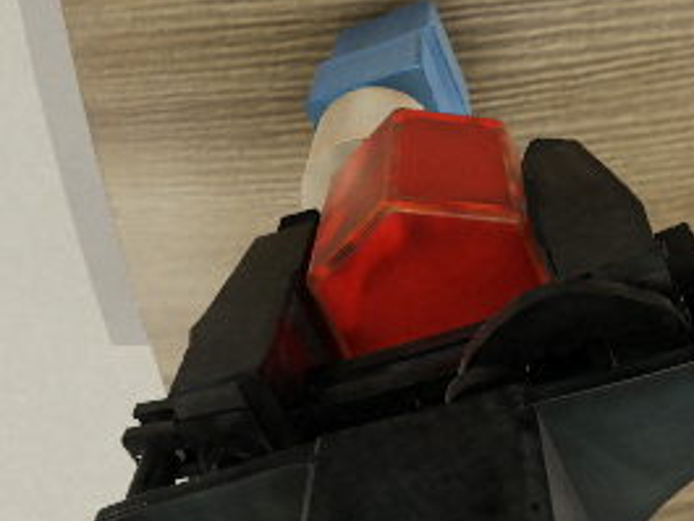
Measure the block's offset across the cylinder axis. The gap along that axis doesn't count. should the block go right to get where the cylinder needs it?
no
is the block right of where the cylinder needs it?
yes
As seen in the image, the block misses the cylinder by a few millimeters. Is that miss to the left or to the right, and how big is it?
To the right, 12.5 mm
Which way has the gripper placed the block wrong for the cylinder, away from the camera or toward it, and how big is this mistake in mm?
Toward the camera, 3.4 mm.
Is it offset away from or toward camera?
Toward
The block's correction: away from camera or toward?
Away from the camera.
